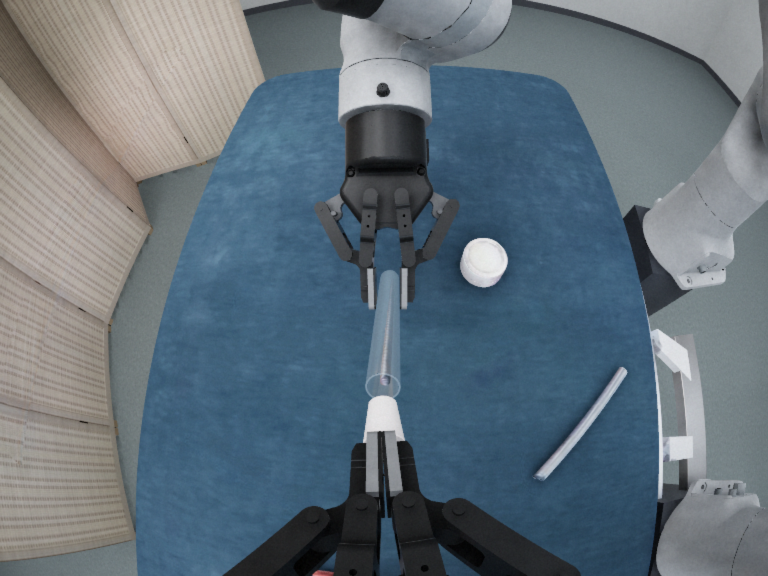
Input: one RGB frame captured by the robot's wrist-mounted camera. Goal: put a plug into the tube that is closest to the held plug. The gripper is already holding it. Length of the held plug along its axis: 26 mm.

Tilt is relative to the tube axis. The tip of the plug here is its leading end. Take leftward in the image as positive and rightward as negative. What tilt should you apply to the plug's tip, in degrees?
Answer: -4.1°
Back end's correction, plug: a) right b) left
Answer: b
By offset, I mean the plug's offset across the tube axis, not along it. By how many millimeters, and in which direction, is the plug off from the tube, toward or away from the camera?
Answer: 4 mm toward the camera
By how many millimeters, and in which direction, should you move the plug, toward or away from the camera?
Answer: 4 mm away from the camera
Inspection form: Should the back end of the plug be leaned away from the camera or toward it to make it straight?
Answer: The back end should be leaned 14.4° toward the camera.
